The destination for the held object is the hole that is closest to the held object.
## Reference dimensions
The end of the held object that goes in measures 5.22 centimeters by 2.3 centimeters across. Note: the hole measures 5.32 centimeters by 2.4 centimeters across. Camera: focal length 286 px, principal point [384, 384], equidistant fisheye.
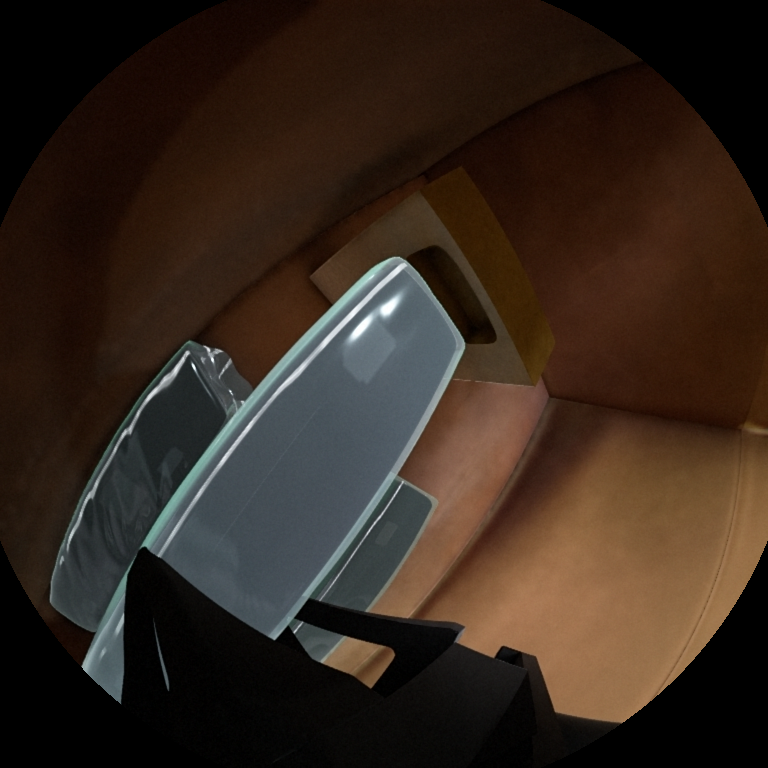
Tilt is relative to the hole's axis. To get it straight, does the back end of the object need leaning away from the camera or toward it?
Away from the camera
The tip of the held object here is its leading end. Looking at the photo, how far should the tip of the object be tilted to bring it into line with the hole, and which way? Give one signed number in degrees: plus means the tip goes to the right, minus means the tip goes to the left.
3°
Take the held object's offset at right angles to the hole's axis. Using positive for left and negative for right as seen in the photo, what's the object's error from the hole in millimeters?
+8.0 mm
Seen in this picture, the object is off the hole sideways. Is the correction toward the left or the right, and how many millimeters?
Toward the right, 8.0 mm
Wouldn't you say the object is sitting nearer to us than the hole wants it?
No
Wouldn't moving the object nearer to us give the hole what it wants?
Yes
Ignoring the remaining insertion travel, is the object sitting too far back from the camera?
Yes.
